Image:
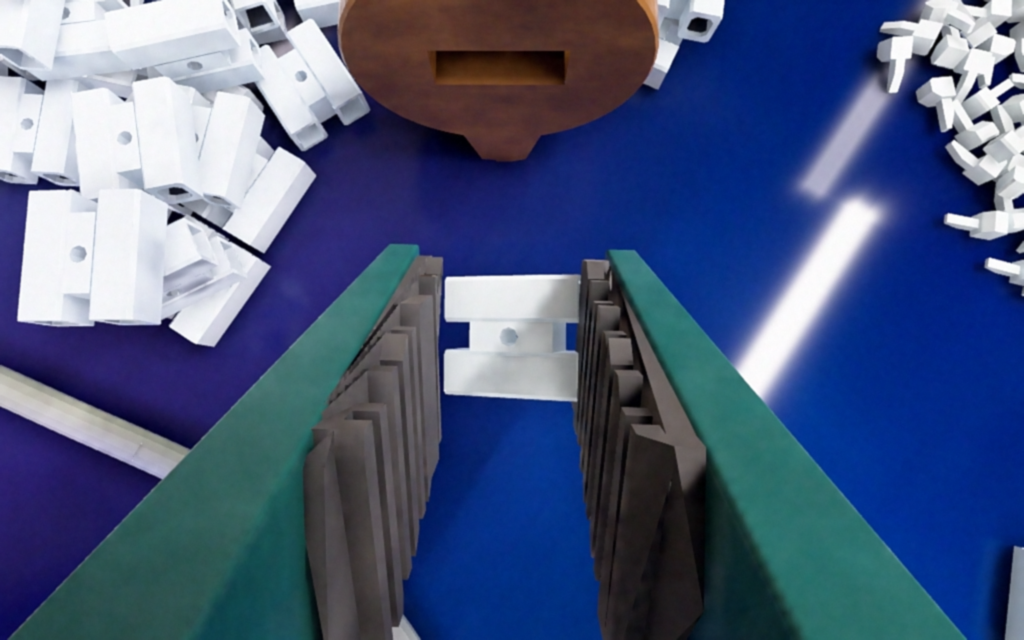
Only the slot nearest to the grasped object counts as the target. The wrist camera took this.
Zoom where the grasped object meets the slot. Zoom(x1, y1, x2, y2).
zoom(190, 10, 750, 570)
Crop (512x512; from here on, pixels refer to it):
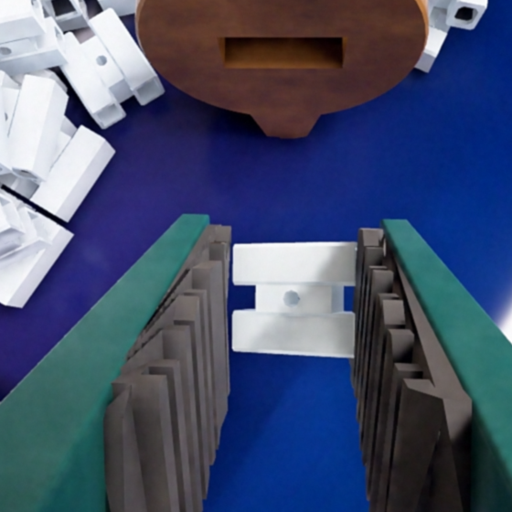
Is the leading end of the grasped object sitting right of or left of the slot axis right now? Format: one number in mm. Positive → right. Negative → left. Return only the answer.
3
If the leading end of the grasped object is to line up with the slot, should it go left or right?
left
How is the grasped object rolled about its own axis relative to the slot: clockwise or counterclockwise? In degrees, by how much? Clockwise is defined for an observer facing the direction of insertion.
counterclockwise, 19°
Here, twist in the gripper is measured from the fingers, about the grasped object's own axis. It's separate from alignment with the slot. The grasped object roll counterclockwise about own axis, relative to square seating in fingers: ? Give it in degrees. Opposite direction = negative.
20
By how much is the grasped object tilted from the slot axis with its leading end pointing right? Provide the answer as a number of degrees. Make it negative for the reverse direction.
0
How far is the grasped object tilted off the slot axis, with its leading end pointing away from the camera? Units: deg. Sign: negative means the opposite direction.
-8
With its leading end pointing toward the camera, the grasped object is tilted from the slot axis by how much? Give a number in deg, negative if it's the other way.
8
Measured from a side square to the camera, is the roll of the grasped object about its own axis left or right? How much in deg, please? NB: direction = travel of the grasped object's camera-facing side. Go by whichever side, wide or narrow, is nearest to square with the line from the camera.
left, 19°
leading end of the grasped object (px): (299, 244)
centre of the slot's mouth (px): (282, 53)
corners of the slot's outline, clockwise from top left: (216, 37), (347, 37), (342, 68), (224, 68)
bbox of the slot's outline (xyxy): [216, 37, 347, 68]
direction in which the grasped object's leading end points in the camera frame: [0.01, -1.00, 0.00]
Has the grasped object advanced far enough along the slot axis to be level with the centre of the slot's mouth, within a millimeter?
no
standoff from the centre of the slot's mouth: 33 mm
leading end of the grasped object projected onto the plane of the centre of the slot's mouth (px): (300, 53)
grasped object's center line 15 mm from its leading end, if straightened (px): (299, 337)
